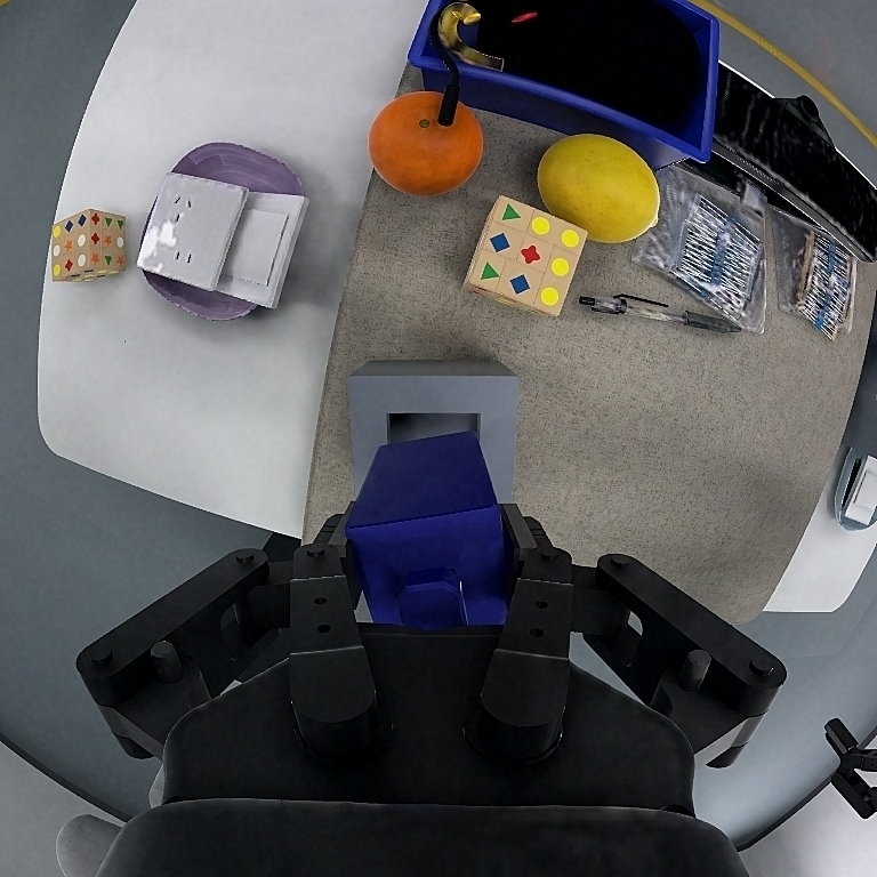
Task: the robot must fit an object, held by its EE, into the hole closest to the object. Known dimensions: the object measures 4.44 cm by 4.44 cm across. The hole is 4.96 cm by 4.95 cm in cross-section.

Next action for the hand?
Roll the object 10° clockwise, as seen from its back end. Then guide it straight in.
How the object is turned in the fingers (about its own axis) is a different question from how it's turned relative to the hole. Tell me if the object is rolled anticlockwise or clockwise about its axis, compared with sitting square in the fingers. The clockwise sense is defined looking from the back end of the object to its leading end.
Anticlockwise
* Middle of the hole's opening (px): (433, 457)
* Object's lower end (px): (435, 482)
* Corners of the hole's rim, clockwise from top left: (385, 412), (480, 412), (478, 499), (389, 499)
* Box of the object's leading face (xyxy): [377, 428, 488, 531]
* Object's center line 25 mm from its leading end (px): (434, 506)
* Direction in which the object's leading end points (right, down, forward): [0.00, -0.29, 0.96]
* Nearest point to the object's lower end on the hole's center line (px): (433, 482)
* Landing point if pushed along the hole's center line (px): (434, 458)
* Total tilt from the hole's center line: 0°
